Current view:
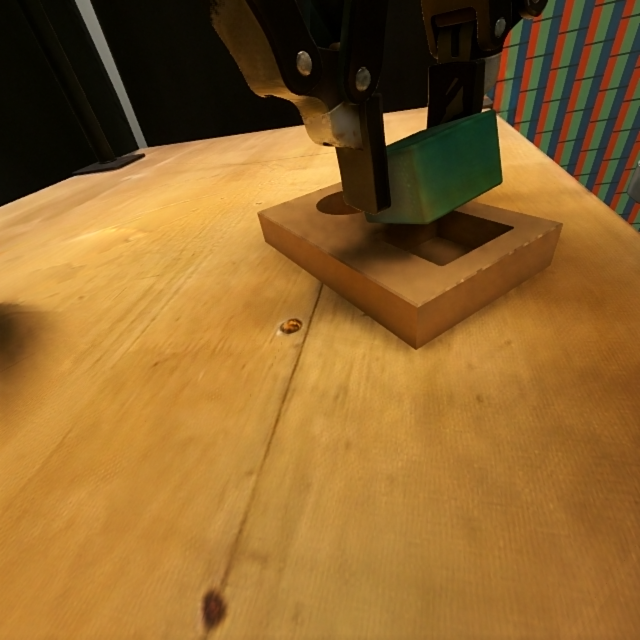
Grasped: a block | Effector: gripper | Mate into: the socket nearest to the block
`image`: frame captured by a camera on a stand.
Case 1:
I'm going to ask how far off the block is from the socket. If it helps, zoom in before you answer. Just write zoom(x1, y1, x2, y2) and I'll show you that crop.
zoom(300, 30, 570, 300)
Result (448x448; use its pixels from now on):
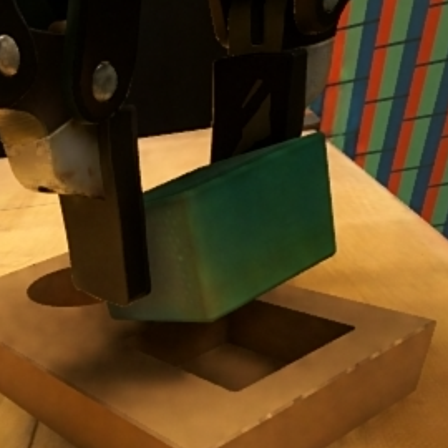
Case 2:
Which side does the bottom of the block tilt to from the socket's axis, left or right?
right
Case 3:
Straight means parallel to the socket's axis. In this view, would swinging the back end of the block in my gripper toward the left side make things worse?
Yes
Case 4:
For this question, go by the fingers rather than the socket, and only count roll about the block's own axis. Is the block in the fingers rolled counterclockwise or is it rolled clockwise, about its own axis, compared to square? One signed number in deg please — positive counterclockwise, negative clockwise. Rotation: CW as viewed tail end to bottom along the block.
-0.6
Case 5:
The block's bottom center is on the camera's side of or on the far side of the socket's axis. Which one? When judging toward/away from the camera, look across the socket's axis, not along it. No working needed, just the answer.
far side
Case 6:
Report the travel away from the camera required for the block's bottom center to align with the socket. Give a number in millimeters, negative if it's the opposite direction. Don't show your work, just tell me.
-1.6
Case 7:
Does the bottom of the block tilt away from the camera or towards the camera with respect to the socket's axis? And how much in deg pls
6.5° towards
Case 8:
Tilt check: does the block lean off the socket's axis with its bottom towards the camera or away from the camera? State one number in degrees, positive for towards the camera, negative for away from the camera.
6.5
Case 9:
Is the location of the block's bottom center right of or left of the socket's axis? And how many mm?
4.6 mm left
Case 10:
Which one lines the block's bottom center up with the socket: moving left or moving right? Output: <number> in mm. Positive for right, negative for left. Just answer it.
4.6
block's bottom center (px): (216, 290)
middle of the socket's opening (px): (232, 335)
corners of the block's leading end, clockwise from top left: (109, 321), (219, 265), (340, 254), (211, 325)
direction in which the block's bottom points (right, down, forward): [0.34, 0.83, 0.45]
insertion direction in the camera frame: [0.15, 0.77, 0.62]
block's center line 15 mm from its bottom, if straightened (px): (219, 226)
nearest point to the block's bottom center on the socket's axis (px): (235, 292)
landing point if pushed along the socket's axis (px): (213, 332)
